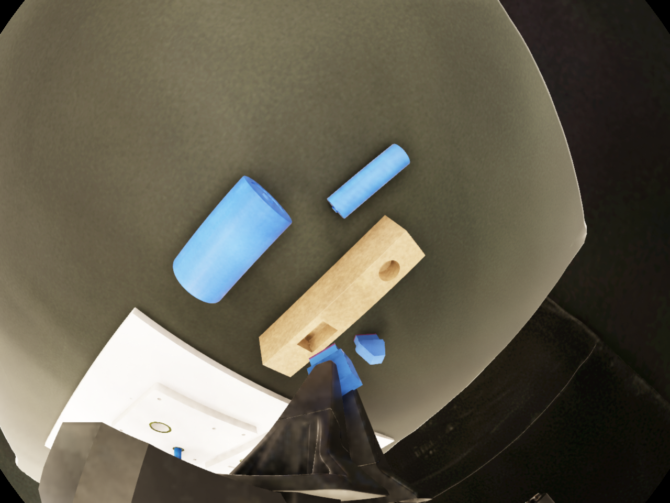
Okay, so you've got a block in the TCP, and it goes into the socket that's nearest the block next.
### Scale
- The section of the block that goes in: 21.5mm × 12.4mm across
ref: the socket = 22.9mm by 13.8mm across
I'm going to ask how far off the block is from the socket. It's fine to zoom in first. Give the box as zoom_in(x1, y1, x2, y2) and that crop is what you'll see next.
zoom_in(260, 290, 360, 390)
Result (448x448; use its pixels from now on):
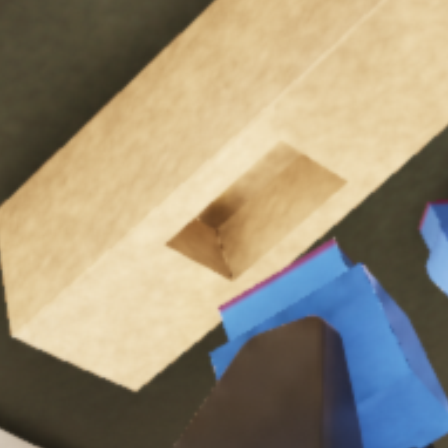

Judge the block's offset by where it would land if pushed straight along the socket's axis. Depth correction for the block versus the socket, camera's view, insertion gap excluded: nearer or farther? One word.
farther

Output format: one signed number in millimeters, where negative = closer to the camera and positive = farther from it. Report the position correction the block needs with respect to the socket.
2.0

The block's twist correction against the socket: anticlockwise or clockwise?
The twist correction is anticlockwise.

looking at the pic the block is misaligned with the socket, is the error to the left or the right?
to the right

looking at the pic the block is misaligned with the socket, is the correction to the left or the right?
to the left

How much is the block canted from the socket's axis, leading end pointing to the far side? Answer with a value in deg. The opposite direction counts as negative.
4.8

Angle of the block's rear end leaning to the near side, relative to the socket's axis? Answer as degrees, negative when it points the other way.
4.8

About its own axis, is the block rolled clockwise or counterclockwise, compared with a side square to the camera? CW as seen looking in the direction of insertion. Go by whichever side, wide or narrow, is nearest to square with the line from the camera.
Counterclockwise
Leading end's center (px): (291, 290)
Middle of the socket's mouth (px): (256, 214)
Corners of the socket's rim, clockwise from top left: (163, 244), (281, 139), (348, 181), (233, 281)
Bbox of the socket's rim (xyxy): [163, 139, 348, 281]
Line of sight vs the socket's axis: 46.1°
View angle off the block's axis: 45.2°
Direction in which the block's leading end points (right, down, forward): [-0.28, -0.36, 0.89]
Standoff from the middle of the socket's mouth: 16.8 mm
